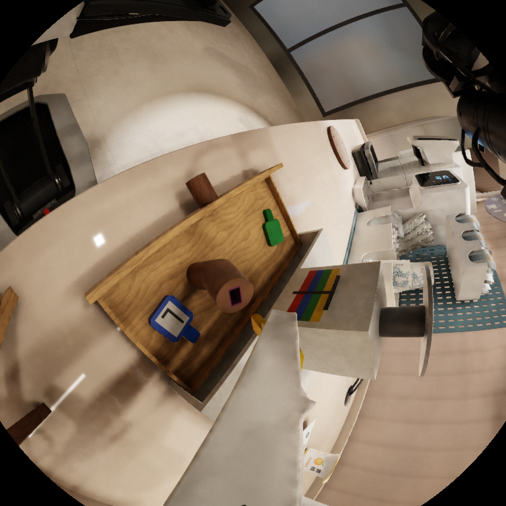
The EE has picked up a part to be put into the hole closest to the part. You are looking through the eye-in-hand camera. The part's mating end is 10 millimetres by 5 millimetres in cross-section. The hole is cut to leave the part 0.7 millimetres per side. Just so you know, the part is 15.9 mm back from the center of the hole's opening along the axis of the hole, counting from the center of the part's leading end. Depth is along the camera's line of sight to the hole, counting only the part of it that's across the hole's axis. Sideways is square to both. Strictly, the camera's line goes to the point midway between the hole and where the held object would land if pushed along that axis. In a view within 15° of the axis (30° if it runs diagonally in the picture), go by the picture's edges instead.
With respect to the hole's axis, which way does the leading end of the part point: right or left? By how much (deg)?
0.0°

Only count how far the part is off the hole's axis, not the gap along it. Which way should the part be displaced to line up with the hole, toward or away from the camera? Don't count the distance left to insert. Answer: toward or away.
toward

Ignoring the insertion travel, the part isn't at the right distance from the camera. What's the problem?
It's too far from the camera.

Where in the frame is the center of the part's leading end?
(253, 319)

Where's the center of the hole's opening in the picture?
(235, 296)

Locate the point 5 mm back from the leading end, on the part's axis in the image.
(258, 324)

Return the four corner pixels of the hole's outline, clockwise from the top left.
(229, 290), (239, 287), (241, 301), (231, 305)

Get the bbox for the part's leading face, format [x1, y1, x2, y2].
[249, 312, 257, 325]

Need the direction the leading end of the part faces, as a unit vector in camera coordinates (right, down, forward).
[-0.50, -0.39, 0.78]

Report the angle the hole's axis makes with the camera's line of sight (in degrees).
44.8

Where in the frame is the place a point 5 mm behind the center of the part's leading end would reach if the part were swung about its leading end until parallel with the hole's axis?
(258, 324)

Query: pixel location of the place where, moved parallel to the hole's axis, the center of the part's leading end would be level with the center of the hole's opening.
(240, 302)

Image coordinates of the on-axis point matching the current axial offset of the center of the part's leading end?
(248, 313)
